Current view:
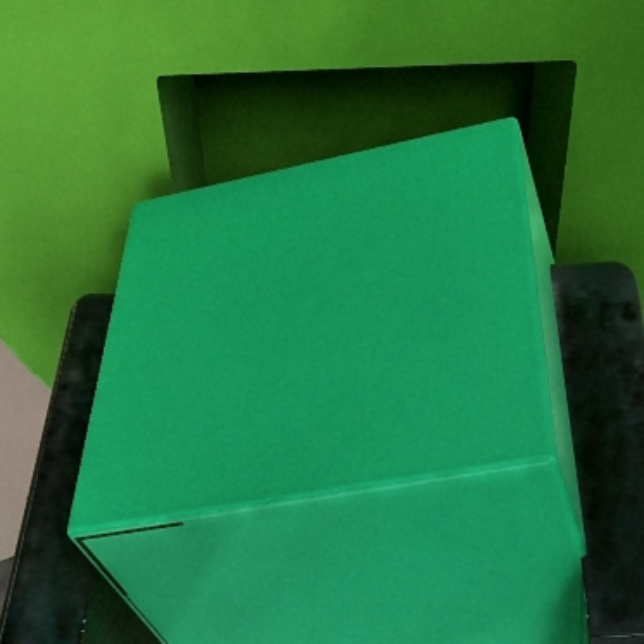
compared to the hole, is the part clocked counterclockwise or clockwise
counterclockwise
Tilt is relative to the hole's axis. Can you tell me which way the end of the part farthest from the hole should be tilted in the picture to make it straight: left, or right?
Right
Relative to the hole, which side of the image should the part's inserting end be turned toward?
Left
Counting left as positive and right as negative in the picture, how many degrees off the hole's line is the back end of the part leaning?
2.0°
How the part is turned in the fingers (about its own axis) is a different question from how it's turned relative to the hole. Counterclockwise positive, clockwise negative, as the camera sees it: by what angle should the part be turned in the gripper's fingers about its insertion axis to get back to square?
-9.0°
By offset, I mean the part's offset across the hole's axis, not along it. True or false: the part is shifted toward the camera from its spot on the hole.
False
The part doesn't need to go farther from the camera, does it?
No, it doesn't.
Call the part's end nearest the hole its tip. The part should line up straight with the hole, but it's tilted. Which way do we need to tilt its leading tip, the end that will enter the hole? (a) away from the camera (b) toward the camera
a
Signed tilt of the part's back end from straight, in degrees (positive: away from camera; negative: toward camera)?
+5.0°
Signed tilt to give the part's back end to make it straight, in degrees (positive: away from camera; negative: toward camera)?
-5.0°
